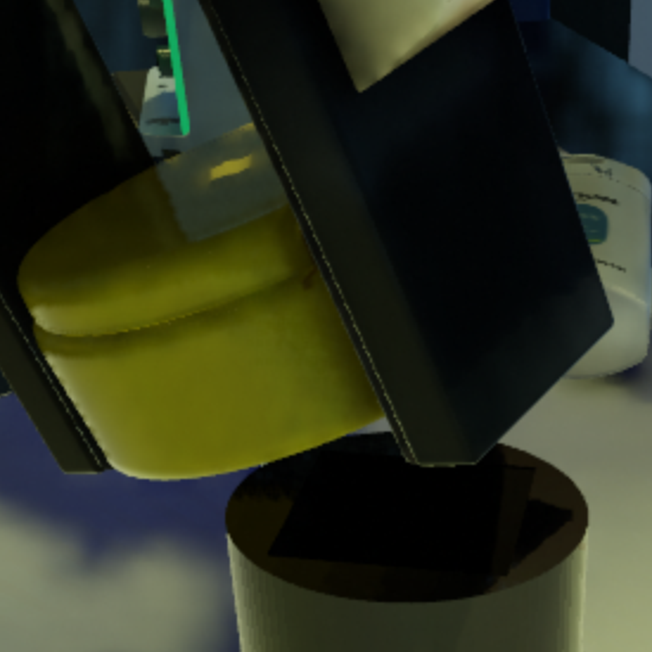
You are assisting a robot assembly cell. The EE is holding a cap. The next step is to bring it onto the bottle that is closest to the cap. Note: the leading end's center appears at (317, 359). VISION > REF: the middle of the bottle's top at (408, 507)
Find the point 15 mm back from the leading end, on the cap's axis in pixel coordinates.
(241, 184)
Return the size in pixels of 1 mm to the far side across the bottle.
5.1
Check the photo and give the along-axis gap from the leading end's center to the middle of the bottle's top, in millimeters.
12.2 mm
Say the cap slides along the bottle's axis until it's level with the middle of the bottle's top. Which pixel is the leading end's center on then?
(327, 489)
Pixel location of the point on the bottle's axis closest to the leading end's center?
(402, 376)
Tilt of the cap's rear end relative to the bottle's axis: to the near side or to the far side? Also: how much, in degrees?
Far side, 3 degrees
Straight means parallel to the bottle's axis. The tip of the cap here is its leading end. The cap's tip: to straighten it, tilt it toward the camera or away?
Away, by 3°.
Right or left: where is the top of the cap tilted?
left
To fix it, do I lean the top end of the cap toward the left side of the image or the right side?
Right side
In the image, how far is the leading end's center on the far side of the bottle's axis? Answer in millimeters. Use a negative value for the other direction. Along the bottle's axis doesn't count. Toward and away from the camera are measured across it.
4.1
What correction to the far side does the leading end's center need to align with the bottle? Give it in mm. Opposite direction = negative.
-4.1
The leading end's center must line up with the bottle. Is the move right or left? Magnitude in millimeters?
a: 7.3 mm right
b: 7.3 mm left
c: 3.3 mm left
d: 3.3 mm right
a
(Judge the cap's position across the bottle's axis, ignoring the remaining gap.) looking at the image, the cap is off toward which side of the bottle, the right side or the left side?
the left side
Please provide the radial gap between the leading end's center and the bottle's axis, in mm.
8.3 mm
